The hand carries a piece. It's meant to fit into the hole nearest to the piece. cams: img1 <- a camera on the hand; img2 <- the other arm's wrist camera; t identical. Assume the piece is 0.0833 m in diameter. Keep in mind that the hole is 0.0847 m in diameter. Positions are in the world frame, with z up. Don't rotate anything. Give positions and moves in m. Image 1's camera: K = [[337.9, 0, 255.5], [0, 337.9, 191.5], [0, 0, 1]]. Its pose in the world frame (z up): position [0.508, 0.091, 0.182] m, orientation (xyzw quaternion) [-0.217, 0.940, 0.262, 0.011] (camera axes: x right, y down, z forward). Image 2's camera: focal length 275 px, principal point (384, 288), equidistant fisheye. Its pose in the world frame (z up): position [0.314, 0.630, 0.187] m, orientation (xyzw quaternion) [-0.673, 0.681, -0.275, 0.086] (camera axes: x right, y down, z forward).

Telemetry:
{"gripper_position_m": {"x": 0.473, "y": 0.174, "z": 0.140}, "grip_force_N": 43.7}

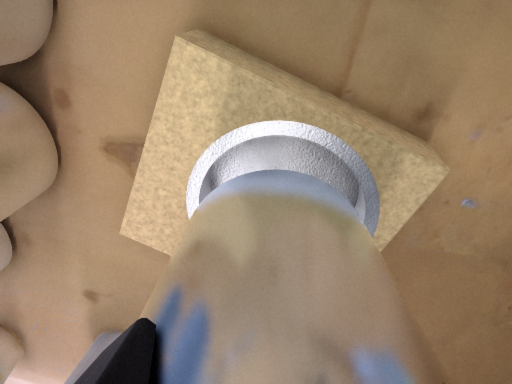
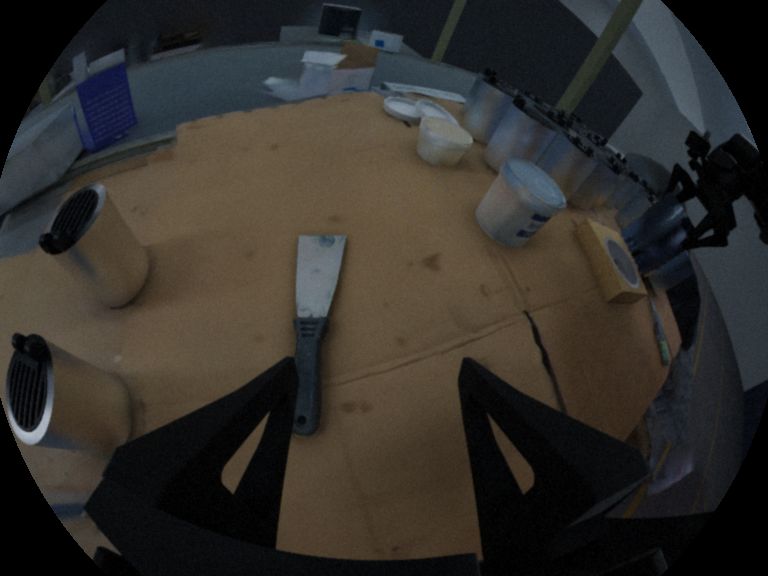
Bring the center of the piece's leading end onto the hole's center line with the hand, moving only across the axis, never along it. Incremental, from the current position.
{"x": 0.003, "y": -0.005, "z": 0.000}

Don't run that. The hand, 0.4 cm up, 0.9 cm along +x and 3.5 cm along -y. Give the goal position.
{"x": 0.482, "y": 0.139, "z": 0.144}
